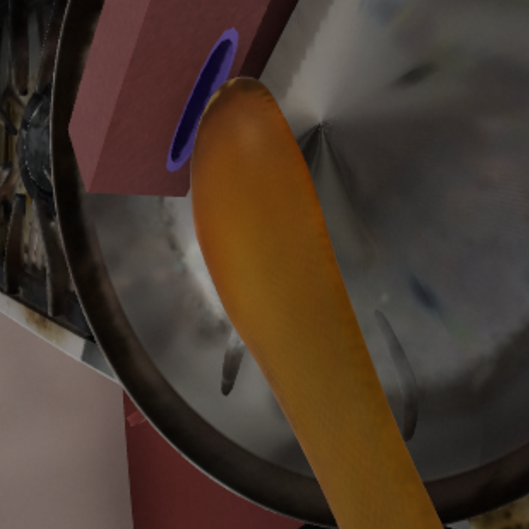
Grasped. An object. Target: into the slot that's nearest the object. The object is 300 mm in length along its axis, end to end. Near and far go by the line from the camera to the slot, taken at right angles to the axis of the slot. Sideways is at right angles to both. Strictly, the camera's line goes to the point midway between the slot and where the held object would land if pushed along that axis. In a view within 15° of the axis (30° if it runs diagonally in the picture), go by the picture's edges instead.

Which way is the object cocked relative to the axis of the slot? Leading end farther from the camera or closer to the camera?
farther

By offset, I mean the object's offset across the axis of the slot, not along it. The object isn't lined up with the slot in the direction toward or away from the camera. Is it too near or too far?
Too far

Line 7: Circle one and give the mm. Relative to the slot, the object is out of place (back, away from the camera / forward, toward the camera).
Back, away from the camera, 1.7 mm

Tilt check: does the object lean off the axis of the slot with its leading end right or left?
right
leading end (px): (206, 115)
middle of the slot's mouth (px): (201, 104)
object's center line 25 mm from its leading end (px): (227, 165)
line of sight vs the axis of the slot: 39.1 degrees
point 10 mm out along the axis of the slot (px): (213, 123)
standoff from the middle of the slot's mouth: 3.2 mm
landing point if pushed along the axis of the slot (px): (202, 109)
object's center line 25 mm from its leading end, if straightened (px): (241, 169)
